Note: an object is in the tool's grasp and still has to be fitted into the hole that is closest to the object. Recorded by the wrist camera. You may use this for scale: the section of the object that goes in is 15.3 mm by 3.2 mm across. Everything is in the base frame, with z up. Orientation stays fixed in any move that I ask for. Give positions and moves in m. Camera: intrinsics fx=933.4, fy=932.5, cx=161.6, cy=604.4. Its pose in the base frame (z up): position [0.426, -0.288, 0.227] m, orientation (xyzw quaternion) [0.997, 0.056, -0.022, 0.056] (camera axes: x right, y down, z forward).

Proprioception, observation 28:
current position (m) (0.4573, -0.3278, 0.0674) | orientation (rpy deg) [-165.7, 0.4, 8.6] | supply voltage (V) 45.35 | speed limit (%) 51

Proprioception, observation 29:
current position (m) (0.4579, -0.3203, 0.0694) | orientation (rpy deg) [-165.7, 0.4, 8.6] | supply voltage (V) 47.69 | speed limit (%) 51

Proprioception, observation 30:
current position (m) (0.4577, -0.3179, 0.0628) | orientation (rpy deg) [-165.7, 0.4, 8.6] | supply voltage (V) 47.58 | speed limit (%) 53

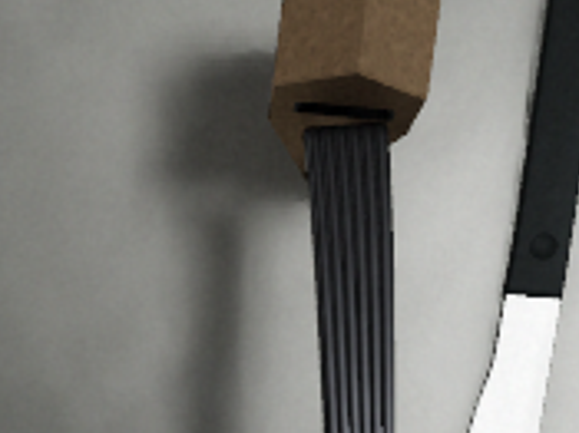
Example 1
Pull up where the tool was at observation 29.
(0.4579, -0.3203, 0.0694)

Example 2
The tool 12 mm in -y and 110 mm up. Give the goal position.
(0.4577, -0.3299, 0.1728)
